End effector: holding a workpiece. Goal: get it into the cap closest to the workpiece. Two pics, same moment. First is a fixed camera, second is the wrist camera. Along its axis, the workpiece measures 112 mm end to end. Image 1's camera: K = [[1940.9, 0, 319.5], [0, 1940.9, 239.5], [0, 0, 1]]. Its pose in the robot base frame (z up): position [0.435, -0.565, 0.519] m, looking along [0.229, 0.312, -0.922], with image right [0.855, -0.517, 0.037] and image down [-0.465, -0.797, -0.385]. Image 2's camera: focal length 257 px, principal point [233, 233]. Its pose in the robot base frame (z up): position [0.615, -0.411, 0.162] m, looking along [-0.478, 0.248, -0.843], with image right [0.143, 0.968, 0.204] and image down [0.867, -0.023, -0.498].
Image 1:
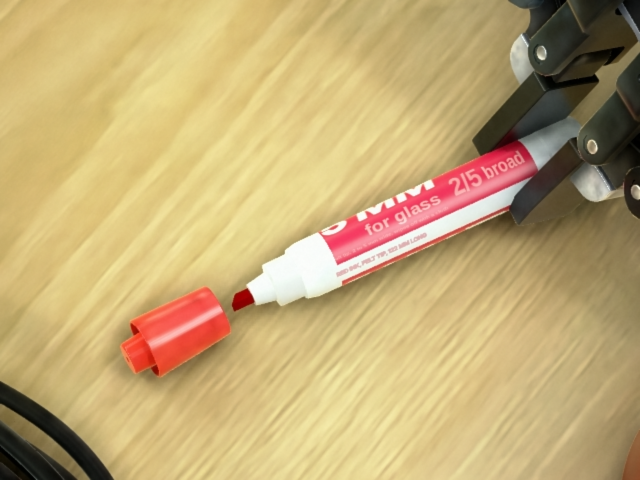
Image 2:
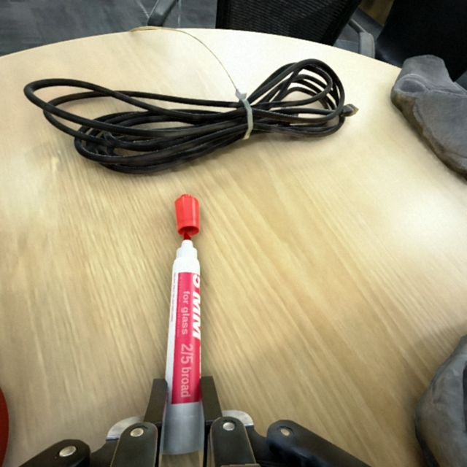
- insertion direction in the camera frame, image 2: [-0.14, -0.87, 0.48]
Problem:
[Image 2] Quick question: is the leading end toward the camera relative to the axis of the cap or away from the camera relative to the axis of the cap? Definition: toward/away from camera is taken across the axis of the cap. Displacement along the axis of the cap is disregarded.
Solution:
toward
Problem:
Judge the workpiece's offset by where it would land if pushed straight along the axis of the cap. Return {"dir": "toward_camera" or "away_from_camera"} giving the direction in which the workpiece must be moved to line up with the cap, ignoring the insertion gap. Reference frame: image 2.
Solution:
{"dir": "away_from_camera"}
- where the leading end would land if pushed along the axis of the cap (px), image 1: [220, 311]
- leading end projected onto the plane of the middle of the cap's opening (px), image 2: [186, 229]
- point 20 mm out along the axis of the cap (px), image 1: [279, 276]
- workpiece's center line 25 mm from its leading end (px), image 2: [185, 268]
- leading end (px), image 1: [231, 306]
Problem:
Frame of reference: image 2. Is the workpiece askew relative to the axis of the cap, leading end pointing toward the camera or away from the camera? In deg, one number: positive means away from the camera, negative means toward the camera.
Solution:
+2.0
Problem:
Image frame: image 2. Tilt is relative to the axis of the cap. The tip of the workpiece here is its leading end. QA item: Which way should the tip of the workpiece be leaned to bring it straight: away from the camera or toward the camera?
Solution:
The tip should be leaned 2.0° toward the camera.
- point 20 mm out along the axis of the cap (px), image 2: [190, 257]
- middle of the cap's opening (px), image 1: [217, 309]
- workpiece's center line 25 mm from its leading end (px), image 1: [311, 269]
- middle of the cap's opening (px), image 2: [188, 231]
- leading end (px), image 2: [186, 233]
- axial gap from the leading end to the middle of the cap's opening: 3.4 mm
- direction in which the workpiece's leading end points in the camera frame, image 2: [-0.07, -0.85, 0.52]
